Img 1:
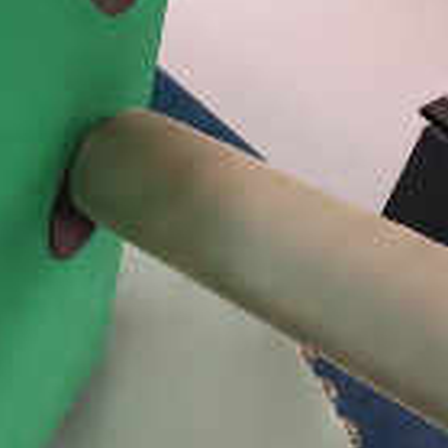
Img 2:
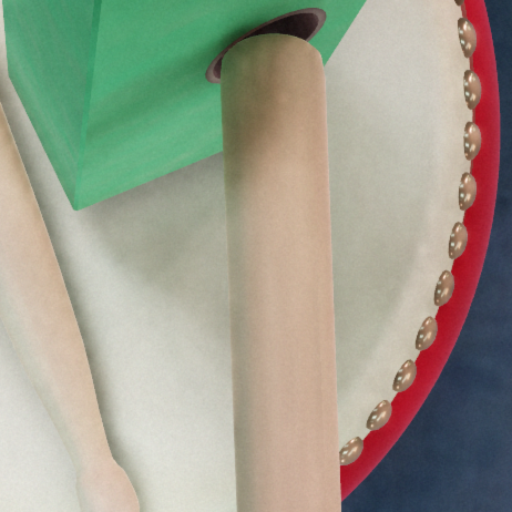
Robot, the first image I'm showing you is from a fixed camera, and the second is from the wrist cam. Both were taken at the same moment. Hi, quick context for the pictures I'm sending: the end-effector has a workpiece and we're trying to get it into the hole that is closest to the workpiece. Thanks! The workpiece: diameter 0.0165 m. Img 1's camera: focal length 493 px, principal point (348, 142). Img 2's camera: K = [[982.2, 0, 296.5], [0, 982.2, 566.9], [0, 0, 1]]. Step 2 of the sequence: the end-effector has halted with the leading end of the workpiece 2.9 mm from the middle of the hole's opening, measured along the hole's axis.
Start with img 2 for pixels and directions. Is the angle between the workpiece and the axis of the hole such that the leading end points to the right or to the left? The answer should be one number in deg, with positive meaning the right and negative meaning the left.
21.1

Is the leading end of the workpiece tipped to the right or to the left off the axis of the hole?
right

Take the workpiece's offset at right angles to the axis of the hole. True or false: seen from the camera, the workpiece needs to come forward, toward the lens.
False

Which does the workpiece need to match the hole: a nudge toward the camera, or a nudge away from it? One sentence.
It needs a nudge away from the camera.

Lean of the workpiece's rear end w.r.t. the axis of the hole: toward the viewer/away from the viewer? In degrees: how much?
toward, 13.0°

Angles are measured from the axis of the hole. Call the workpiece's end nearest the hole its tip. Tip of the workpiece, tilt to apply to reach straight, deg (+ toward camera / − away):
13.0°

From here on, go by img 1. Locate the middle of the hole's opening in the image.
(92, 186)

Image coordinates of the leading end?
(112, 157)

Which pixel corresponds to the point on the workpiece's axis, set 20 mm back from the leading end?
(227, 218)

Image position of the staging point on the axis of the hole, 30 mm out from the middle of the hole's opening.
(289, 243)

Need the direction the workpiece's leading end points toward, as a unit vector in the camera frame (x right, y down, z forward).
[-0.87, -0.37, 0.32]

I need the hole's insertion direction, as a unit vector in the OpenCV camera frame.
[-0.95, -0.30, -0.10]

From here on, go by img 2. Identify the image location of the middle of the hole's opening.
(265, 47)

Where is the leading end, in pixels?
(271, 50)

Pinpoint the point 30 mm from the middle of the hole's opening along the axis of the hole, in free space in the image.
(341, 220)

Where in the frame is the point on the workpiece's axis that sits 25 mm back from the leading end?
(277, 209)

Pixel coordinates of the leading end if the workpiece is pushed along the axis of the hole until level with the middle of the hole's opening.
(263, 32)

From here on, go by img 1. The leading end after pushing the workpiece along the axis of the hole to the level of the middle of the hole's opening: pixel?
(90, 151)
